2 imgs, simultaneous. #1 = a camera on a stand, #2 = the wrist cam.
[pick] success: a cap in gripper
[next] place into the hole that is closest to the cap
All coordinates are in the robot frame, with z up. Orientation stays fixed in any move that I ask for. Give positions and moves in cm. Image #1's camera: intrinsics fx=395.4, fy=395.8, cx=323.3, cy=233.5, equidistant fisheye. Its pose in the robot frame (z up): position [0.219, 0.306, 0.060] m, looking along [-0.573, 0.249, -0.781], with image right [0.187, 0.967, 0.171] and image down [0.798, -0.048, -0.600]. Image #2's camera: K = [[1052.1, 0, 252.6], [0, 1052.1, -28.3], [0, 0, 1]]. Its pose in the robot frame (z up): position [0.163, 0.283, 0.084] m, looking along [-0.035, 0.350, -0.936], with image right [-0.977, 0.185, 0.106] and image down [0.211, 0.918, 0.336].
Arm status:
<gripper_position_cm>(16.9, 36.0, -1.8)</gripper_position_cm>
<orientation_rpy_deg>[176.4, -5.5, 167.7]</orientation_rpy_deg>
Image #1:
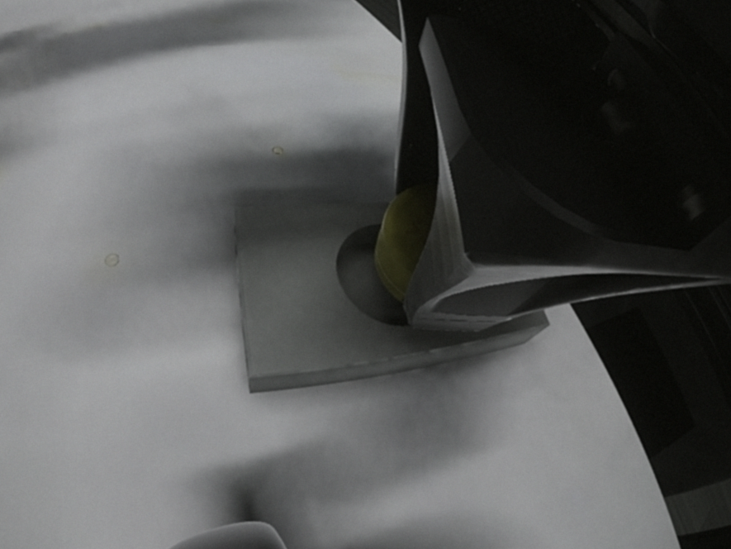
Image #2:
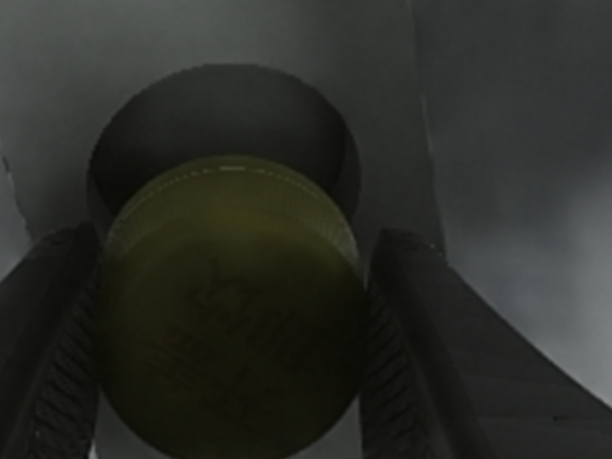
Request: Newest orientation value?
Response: [176.4, -5.5, 167.7]

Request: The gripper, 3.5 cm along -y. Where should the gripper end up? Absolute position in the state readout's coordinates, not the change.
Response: (16.9, 32.5, -1.8)
